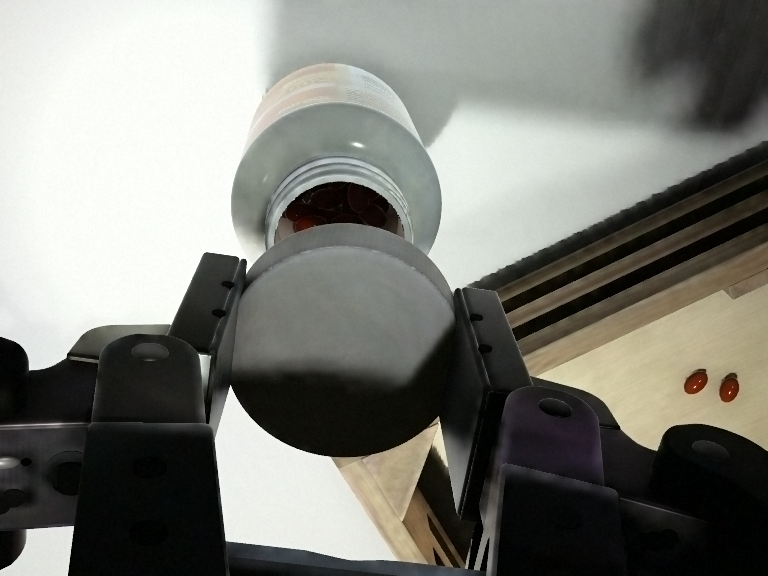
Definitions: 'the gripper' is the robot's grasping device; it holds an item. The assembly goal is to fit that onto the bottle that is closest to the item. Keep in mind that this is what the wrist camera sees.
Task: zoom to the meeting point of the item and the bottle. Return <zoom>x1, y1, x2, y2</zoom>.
<zoom>180, 10, 590, 420</zoom>
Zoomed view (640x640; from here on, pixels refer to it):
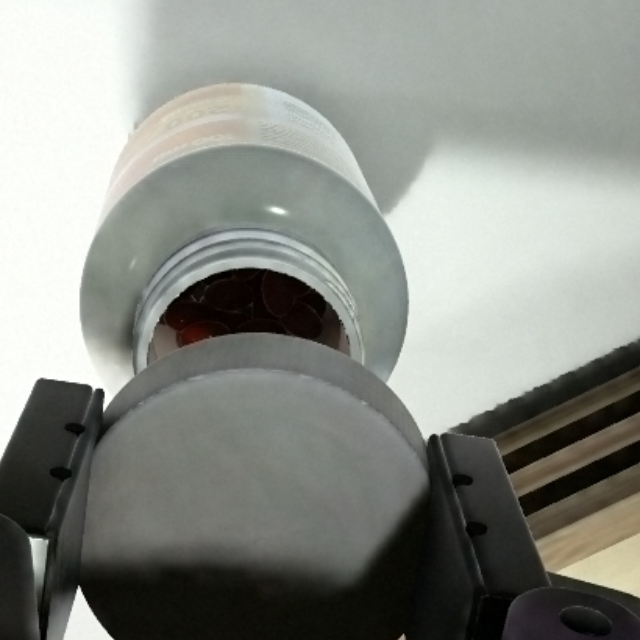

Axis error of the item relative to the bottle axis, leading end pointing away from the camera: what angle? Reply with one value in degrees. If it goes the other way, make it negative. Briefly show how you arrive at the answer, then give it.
If it were straight, the item would be seen about 26° from end-on
It's seen about 26° from end-on
Its back end leans 26 - 26 = 0°
So: 0

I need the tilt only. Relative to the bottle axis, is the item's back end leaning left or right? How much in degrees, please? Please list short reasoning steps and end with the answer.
Leading end at x=257, y=499
10 mm back along its center line: x=255, y=540
If it were straight, that would be at x=261, y=541
The difference has a component of 5.4 px left
At about 9.4 px/mm, that's 5.4 / 9.4 = 0.6 mm
Its back end leans asin(0.6 / 10) = 3° that way, so its leading end points right
So: 3 degrees left

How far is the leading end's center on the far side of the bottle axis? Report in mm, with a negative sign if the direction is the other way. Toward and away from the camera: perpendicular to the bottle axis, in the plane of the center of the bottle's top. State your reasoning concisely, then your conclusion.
Leading end at x=257, y=499, bottle at x=249, y=366
Gap along the axis ≈ 56.7 mm
Pushed straight on, it lands at x=244, y=332
Its miss has a component of 34.0 px toward the camera
Scale that way ≈ 6.19 px/mm
Offset = 34.0 / 6.19 = 5.5 mm
So: -5.5

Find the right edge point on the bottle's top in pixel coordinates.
x=363, y=357

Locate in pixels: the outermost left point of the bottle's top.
x=135, y=375

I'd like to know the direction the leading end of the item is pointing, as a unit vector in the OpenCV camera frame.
[-0.02, -0.40, 0.92]

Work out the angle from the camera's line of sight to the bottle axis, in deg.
21

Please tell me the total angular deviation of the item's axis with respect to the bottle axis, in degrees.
3
